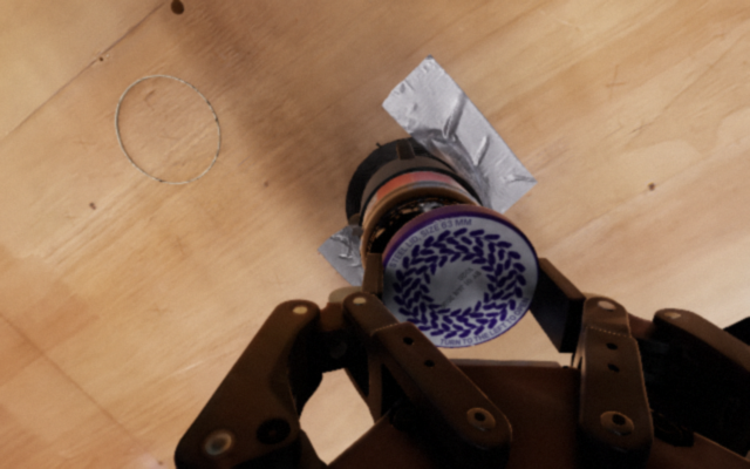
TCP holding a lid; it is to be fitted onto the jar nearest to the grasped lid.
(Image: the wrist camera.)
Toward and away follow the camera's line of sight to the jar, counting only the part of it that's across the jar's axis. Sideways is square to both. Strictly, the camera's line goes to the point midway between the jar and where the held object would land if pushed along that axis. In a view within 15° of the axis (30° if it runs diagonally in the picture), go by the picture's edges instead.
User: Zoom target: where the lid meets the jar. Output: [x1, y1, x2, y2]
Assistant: [330, 130, 600, 400]
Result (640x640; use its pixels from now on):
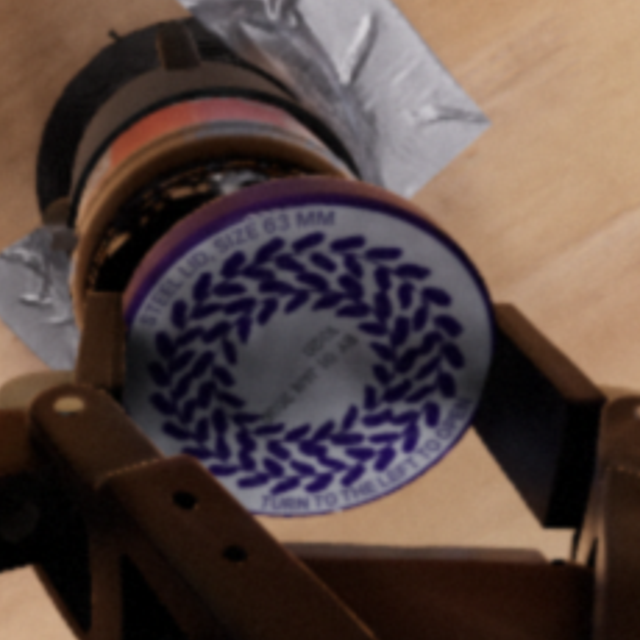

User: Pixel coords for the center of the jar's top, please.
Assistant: (245, 334)

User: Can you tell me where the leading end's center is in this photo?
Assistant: (294, 342)

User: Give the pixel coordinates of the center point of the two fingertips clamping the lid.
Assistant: (285, 334)

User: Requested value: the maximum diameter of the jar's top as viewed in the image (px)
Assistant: 317

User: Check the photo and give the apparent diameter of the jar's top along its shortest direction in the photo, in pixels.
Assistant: 288

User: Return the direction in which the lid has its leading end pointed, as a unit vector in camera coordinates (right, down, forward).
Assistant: [0.01, -0.44, 0.90]

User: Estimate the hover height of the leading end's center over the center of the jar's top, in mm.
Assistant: 5.3

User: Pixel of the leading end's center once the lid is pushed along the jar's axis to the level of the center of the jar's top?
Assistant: (289, 331)

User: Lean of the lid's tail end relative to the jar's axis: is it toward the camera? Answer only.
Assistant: No
